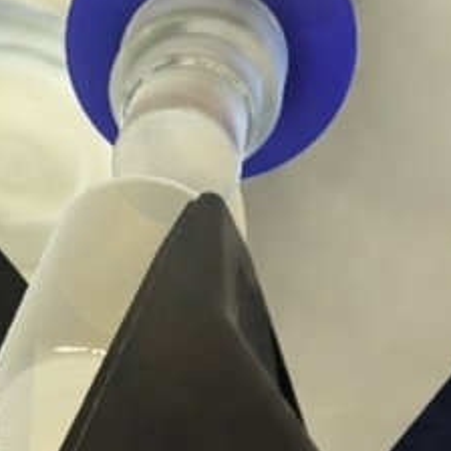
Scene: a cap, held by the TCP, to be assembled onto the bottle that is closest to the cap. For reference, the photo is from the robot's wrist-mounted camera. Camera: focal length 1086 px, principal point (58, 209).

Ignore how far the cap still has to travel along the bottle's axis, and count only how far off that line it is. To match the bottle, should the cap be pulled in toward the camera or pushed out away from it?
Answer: Pulled in
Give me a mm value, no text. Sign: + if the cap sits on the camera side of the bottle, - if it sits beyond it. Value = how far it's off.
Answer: -1.9
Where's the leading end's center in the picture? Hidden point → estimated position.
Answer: (144, 262)
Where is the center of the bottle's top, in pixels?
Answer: (174, 169)
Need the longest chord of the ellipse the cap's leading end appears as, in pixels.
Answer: 193
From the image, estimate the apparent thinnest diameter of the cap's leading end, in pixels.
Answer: 167
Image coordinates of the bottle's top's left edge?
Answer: (111, 152)
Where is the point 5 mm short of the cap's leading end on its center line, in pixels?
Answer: (138, 284)
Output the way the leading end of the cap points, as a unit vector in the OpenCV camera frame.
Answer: [0.21, -0.43, 0.88]
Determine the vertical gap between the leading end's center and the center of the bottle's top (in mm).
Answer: 23.2
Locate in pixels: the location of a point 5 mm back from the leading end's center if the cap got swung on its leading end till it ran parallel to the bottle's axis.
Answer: (138, 284)
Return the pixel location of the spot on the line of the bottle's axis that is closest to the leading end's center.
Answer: (154, 250)
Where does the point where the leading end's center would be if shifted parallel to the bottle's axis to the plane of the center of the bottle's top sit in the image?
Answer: (166, 180)
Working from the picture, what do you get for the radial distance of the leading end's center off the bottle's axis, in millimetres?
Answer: 2.1
